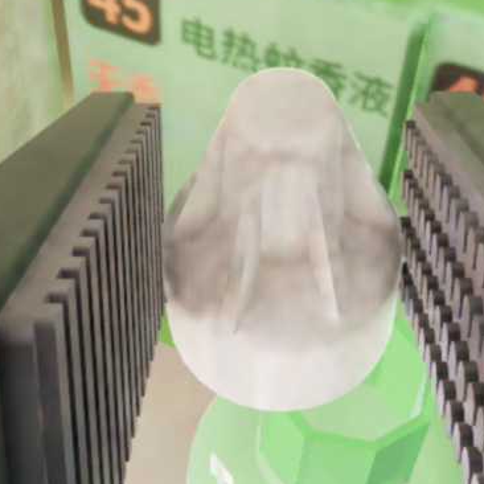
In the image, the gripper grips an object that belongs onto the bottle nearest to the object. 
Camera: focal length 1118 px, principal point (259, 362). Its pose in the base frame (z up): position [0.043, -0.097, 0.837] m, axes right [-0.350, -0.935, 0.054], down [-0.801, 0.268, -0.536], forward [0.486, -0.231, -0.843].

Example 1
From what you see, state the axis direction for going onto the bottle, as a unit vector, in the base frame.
[0.00, 0.00, -1.00]
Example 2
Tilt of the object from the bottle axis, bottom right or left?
Right
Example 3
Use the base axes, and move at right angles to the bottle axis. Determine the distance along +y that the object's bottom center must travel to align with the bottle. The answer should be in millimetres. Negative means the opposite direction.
-7
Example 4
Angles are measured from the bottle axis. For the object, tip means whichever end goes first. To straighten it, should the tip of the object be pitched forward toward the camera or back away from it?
The tip should be pitched forward toward the camera.
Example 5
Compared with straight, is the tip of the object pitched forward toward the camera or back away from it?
The tip is pitched back away from the camera.
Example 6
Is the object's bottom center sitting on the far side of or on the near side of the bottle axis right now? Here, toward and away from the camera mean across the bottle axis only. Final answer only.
Far side
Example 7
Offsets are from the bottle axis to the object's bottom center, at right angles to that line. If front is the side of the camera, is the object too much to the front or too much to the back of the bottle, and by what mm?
Too much to the back, 4 mm.
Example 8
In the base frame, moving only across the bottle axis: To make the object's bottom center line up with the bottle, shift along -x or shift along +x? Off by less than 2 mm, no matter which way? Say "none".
-x
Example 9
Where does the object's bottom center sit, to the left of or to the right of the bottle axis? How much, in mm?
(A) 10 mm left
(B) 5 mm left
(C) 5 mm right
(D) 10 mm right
A
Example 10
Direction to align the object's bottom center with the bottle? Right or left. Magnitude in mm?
10 mm right
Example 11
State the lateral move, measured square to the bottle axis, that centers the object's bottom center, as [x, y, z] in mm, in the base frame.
[-8.9, -6.5, 0.0]
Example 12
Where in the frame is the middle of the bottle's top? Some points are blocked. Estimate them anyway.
(354, 375)
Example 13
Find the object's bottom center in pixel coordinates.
(281, 306)
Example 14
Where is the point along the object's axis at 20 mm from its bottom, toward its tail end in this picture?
(281, 220)
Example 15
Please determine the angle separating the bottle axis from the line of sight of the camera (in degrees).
33
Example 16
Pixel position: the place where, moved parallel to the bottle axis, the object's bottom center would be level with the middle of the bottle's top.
(277, 331)
